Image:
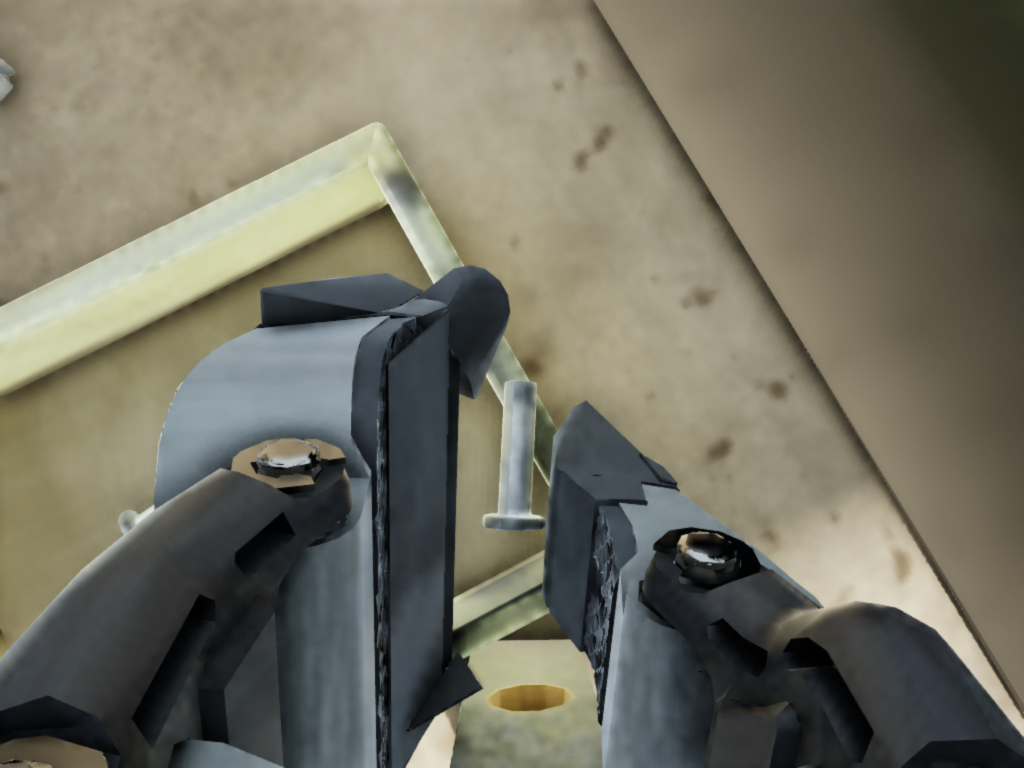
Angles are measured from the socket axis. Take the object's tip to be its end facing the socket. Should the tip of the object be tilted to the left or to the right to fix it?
The tip should be tilted to the right.
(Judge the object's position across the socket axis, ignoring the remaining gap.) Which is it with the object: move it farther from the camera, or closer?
Move it farther from the camera, 0.7 mm.
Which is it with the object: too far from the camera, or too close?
Too close to the camera, 0.7 mm.
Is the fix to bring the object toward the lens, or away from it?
Away from the lens, 0.7 mm.
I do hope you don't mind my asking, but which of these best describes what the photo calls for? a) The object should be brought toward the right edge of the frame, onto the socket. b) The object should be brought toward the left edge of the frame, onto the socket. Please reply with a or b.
a
